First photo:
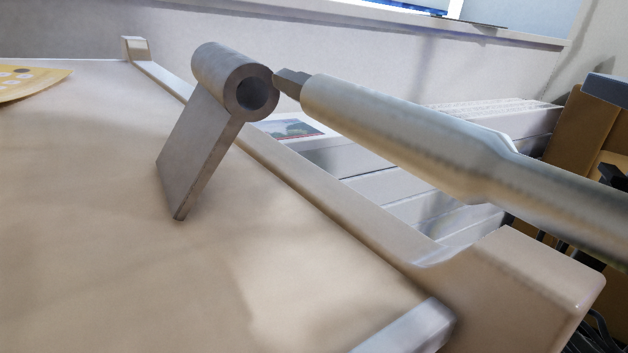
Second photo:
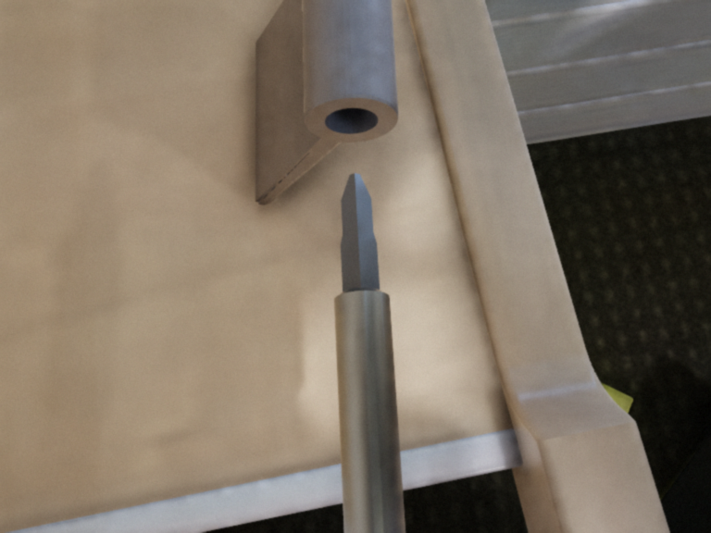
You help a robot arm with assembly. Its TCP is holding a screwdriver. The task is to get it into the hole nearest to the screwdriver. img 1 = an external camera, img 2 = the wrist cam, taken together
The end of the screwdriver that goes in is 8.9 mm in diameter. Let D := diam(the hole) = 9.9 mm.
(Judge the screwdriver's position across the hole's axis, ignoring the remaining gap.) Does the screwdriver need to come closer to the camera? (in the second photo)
No.

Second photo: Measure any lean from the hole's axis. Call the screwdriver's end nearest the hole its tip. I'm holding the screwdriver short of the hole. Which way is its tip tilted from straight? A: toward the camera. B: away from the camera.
B

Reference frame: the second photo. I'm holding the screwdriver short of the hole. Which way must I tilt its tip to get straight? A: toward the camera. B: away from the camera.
A
